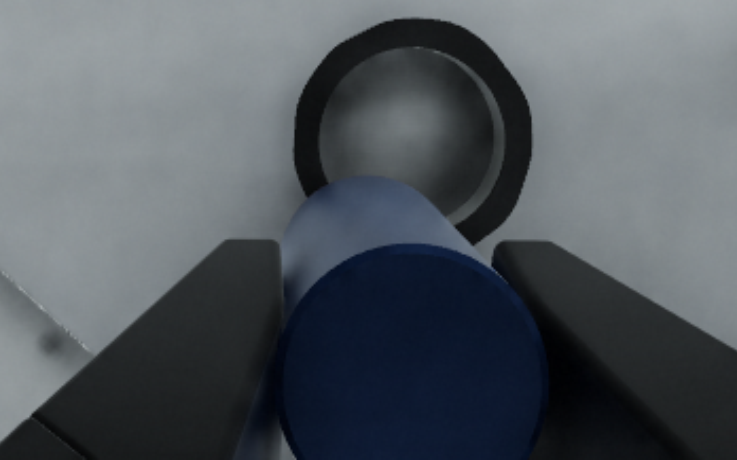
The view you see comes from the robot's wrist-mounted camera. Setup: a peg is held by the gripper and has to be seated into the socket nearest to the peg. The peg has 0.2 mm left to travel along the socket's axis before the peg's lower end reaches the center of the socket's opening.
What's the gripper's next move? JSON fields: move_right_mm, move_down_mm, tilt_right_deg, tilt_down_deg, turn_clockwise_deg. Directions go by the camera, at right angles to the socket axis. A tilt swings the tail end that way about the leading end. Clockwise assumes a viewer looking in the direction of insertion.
{"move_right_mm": 4.2, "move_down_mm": -11.0, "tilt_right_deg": 1, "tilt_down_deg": 0, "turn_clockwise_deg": 0}
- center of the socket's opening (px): (412, 141)
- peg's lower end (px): (367, 264)
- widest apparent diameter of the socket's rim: 190 px
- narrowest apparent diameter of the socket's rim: 186 px
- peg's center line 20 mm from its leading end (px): (380, 298)
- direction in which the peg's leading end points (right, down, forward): [0.00, 0.07, 1.00]
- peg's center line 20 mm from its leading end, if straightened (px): (383, 300)
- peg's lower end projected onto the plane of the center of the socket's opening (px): (366, 263)
